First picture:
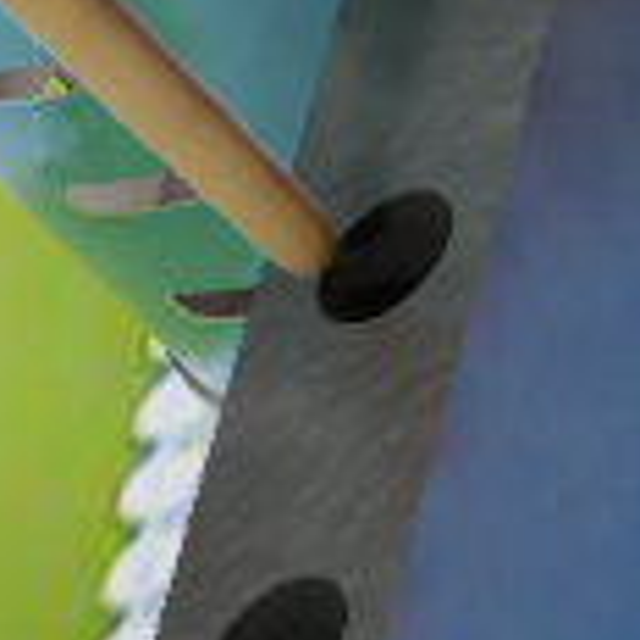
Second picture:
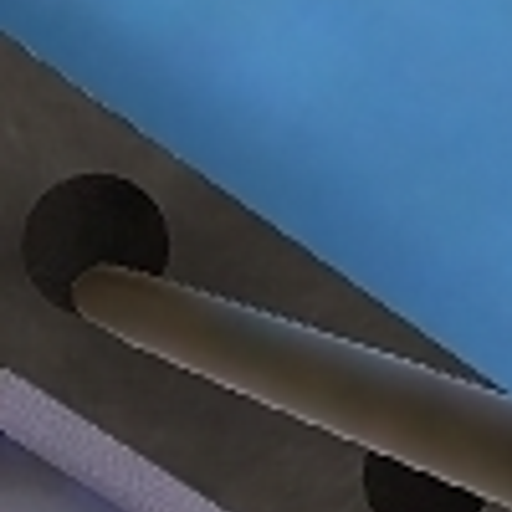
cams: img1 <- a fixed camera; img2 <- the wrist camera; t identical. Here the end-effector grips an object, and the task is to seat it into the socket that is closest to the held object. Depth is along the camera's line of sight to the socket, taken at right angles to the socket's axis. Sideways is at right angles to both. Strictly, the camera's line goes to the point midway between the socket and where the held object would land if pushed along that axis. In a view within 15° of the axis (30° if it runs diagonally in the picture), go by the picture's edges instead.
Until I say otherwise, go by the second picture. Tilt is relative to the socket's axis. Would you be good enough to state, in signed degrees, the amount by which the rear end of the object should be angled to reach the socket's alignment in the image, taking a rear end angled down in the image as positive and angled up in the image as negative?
-2°
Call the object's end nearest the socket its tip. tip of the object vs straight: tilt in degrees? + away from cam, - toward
+2°
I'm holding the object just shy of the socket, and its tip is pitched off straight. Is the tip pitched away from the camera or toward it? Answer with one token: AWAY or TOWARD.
AWAY
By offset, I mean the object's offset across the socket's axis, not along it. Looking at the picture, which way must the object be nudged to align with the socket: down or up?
Up
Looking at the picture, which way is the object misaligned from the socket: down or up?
Down
